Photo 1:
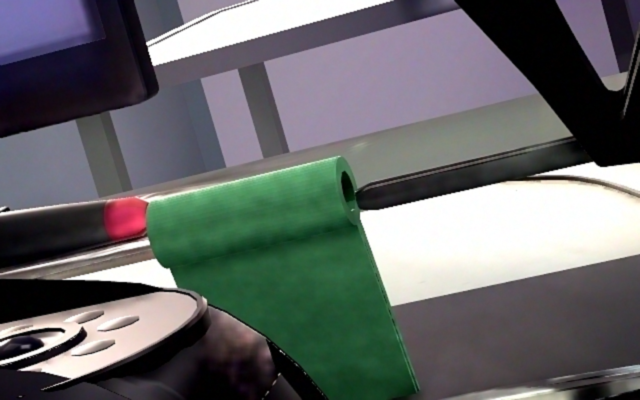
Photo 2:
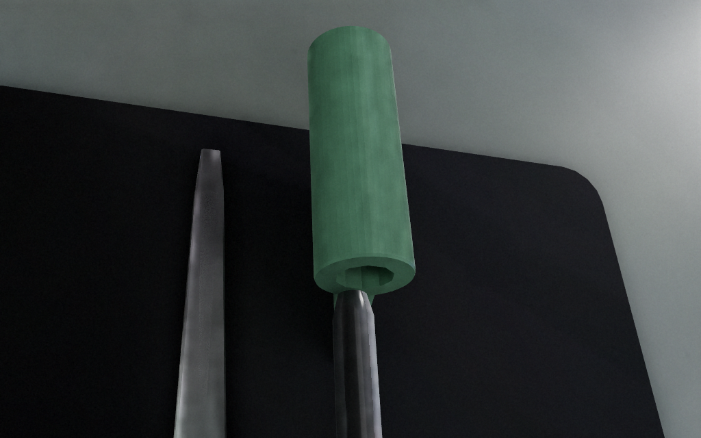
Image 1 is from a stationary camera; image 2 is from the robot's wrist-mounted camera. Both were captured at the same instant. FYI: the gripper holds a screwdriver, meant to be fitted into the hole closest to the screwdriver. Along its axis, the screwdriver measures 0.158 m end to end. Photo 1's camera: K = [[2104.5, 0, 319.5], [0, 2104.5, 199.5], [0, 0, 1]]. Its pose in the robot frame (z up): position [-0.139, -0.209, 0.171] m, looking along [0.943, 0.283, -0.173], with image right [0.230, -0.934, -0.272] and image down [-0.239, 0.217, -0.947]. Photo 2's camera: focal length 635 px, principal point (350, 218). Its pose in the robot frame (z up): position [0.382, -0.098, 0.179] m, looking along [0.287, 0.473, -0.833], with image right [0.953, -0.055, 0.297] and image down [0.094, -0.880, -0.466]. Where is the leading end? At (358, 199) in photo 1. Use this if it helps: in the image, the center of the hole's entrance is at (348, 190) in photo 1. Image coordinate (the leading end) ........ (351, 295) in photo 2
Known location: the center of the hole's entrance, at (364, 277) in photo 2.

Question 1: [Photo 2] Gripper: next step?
Move the screwdriver 2.8 mm to the right and 1.9 mm toward the viewer. Then guide it straight in.
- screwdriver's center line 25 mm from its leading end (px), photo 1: (443, 180)
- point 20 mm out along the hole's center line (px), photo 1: (415, 175)
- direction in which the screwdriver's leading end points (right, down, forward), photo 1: [-0.93, 0.21, 0.29]
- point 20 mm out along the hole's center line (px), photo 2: (372, 377)
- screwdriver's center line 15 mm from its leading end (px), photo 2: (355, 369)
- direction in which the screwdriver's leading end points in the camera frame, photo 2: [-0.05, -0.88, 0.47]
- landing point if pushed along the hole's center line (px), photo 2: (351, 282)
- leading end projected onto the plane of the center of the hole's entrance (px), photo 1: (349, 201)
